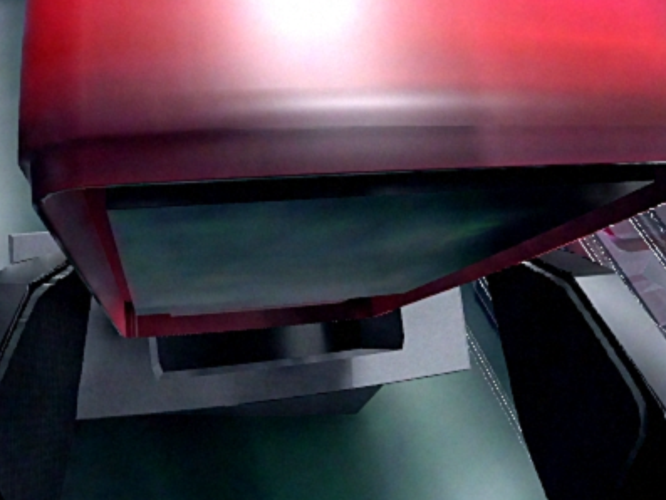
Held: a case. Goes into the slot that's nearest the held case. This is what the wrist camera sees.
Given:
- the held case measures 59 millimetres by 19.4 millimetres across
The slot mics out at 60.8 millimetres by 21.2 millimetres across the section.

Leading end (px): (246, 287)
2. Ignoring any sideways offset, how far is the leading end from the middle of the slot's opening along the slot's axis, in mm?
Can't tell exactly from nearly end-on: about 0 to 8 mm. A side view would help.
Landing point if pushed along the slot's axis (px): (244, 289)
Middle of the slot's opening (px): (278, 321)
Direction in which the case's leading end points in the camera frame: [-0.16, 0.27, 0.95]
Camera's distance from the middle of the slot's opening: 15.5 cm
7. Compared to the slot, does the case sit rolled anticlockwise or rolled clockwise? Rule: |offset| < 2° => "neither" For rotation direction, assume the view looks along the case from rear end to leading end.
neither
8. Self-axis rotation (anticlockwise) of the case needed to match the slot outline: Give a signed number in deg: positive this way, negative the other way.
1
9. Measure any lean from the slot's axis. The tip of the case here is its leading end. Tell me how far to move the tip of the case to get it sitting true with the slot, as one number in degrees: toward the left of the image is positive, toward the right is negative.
-2°
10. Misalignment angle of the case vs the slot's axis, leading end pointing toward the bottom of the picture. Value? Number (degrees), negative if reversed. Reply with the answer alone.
4
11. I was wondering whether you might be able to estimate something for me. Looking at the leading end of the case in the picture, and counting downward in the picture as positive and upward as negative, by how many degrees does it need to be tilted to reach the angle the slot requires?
-4°
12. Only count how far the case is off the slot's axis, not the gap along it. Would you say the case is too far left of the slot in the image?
Yes
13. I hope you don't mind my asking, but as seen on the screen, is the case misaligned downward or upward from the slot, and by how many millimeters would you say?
Upward, 8 mm
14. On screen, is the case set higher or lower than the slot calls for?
higher
